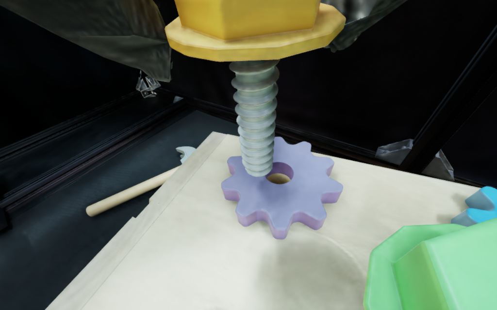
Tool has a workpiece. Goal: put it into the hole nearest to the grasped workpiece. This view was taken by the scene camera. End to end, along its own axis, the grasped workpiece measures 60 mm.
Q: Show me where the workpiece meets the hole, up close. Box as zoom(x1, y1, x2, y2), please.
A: zoom(150, 30, 360, 240)
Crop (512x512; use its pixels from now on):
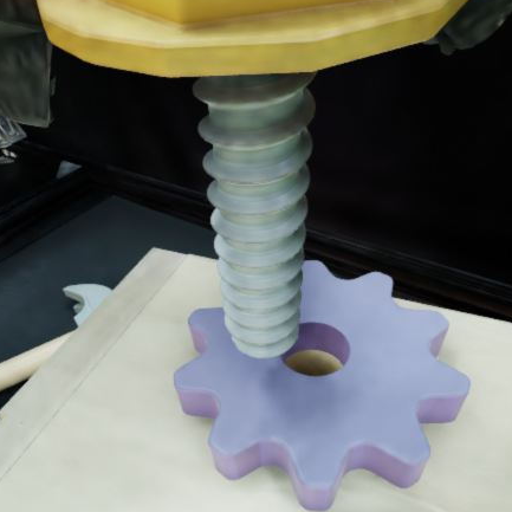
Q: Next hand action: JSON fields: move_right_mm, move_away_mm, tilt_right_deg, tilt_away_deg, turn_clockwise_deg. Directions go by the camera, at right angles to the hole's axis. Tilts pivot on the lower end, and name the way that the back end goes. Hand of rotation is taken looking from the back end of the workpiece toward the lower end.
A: {"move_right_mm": 8.6, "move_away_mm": 6.0, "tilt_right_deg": -2, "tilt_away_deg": 5, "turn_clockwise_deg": 0}
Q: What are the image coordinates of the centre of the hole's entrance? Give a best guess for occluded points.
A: [313, 347]
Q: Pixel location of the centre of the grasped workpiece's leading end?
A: [264, 333]
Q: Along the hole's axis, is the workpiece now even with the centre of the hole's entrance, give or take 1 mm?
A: No
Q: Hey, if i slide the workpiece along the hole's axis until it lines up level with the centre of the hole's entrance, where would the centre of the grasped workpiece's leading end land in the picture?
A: [267, 372]
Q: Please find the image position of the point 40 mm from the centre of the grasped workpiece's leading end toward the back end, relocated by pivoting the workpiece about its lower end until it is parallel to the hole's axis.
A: [245, 68]
